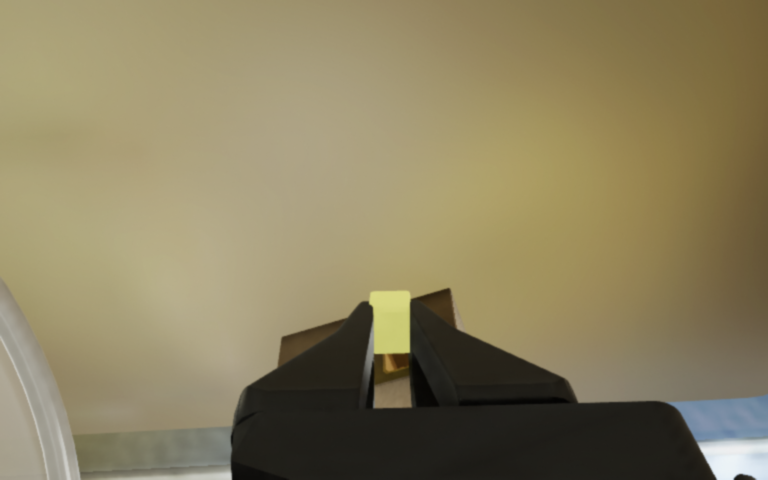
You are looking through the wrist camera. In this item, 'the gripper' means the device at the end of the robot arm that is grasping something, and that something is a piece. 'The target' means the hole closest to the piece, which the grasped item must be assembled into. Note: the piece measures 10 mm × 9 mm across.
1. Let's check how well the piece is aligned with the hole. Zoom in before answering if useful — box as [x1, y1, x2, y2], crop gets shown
[310, 270, 490, 450]
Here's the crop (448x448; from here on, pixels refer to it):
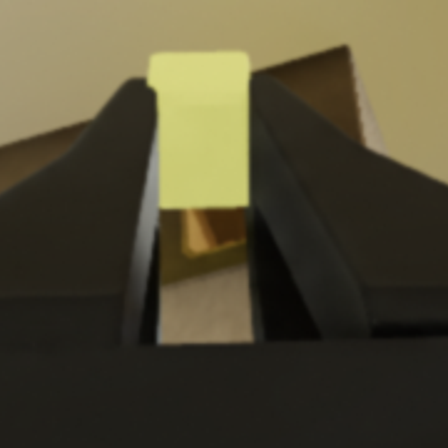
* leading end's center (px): [204, 186]
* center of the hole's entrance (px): [240, 206]
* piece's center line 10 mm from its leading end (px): [199, 105]
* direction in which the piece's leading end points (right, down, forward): [0.05, 0.87, 0.49]
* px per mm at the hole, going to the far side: 5.8
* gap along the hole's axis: 7.0 mm
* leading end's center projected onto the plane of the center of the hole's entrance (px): [225, 237]
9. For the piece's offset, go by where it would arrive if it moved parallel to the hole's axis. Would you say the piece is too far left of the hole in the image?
Yes
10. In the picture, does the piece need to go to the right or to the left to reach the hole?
It needs to go to the right.
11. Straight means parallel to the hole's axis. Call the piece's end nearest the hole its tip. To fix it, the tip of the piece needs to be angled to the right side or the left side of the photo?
It needs to be angled to the right side.
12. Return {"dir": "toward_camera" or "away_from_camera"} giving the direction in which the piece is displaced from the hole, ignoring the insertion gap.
{"dir": "toward_camera"}
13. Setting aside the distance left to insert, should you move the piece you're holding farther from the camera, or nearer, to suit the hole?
Farther
